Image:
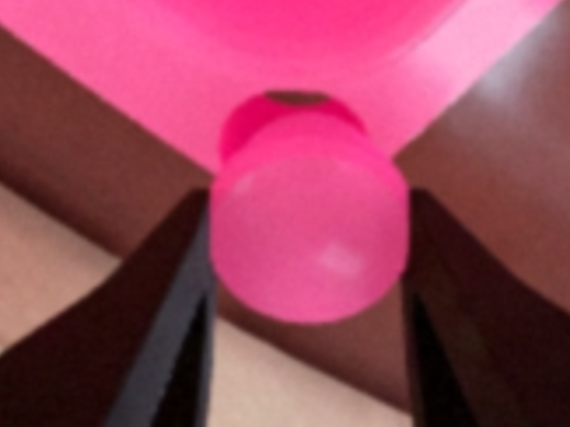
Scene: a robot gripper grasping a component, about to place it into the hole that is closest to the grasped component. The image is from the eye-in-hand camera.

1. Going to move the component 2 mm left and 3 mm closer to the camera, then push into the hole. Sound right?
Not yet. Tilt the component's rear end 10° farther from the camera, pivoting on its leading end. Then make that move, and push it straight in.
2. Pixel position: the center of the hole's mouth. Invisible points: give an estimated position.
[294, 150]
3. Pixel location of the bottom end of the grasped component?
[308, 177]
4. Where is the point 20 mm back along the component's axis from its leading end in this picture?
[309, 244]
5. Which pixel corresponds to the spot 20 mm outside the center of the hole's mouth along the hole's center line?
[290, 234]
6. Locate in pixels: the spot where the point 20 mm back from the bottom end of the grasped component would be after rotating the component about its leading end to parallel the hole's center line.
[307, 265]
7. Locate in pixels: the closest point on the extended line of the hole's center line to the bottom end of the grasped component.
[293, 162]
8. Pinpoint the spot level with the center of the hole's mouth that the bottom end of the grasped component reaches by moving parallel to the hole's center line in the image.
[309, 164]
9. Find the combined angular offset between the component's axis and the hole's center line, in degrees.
10°
